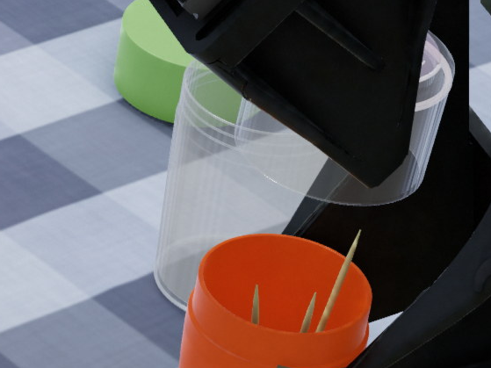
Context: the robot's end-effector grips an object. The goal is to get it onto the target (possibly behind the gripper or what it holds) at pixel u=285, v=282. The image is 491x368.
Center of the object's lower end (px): [328, 154]
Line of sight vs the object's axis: 61.1 deg
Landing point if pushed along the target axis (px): [303, 280]
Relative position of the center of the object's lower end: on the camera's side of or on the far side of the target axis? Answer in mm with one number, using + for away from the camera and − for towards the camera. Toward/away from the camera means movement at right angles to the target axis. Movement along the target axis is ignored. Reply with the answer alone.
3
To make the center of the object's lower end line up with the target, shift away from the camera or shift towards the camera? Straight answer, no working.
Towards
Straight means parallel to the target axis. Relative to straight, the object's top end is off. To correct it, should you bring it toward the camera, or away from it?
toward
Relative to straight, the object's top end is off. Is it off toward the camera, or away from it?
away
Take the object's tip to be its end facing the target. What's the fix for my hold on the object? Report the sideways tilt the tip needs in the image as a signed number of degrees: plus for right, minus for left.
3.3°
